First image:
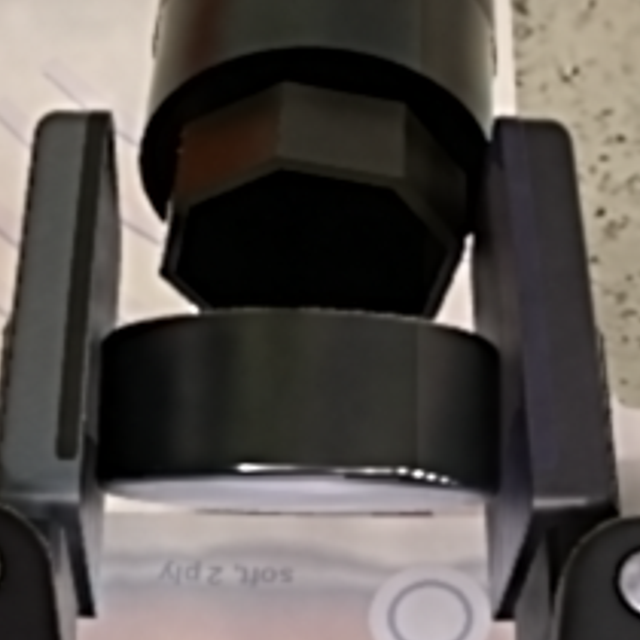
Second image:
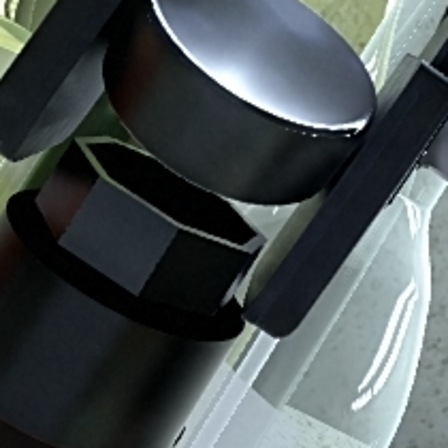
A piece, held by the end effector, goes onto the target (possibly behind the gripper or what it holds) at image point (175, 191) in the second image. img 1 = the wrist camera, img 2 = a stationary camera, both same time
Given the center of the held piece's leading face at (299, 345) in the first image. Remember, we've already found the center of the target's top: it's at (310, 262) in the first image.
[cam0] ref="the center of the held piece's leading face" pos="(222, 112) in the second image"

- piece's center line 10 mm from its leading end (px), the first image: (296, 468)
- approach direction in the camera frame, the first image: [0.07, -0.75, 0.66]
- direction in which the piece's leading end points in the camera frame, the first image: [0.03, -0.96, 0.27]
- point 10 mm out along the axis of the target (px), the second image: (218, 122)
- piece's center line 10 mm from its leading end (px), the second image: (260, 54)
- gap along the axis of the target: 11.0 mm
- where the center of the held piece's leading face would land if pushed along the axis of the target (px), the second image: (176, 185)
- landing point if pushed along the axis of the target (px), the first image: (307, 241)
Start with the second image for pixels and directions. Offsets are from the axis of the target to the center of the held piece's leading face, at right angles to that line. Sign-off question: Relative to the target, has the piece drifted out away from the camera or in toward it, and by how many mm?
Out away from the camera, 2.9 mm
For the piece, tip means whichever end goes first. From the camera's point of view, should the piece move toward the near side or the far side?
Toward the near side.
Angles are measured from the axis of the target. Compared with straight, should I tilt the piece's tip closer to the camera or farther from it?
Closer to the camera.
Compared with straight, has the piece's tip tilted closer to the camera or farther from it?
Farther from the camera.
